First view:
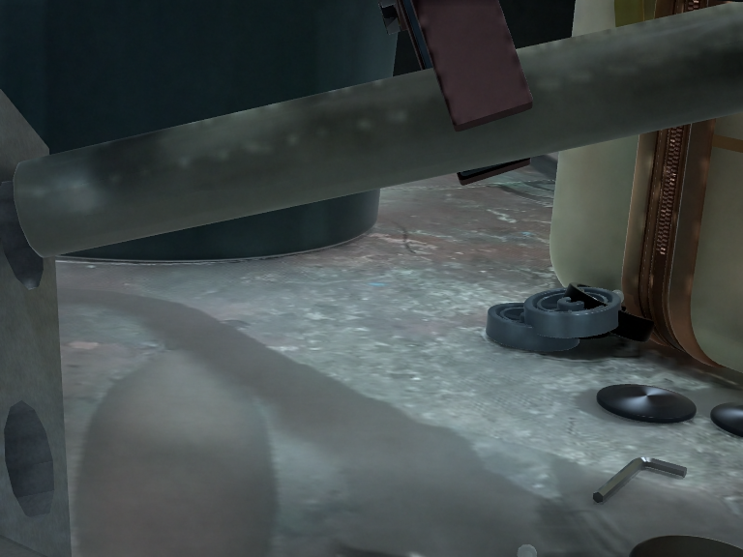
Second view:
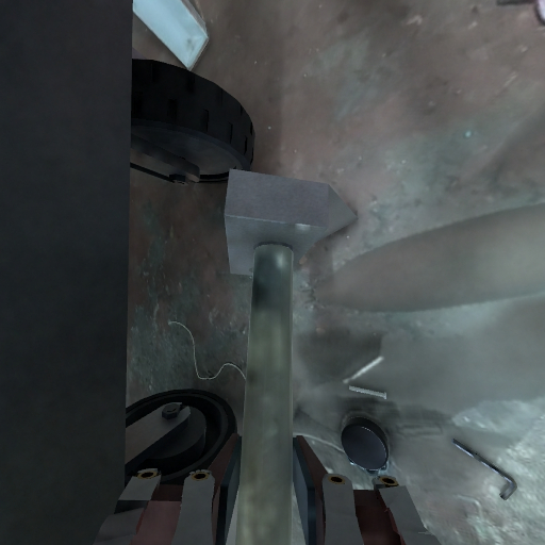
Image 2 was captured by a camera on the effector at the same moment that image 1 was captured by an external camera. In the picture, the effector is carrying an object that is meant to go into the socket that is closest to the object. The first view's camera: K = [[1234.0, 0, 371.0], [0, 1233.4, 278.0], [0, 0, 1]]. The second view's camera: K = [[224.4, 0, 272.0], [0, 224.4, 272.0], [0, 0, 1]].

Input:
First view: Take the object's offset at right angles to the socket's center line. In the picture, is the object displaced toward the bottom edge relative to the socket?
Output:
No

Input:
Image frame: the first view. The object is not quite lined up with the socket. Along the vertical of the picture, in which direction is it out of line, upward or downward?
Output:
Upward

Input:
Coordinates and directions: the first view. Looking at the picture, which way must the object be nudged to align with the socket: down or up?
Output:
Down

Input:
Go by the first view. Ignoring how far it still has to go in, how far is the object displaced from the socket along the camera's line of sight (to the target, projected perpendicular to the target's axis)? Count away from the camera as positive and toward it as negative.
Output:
+2.5 mm

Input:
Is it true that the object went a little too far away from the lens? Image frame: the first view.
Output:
Yes
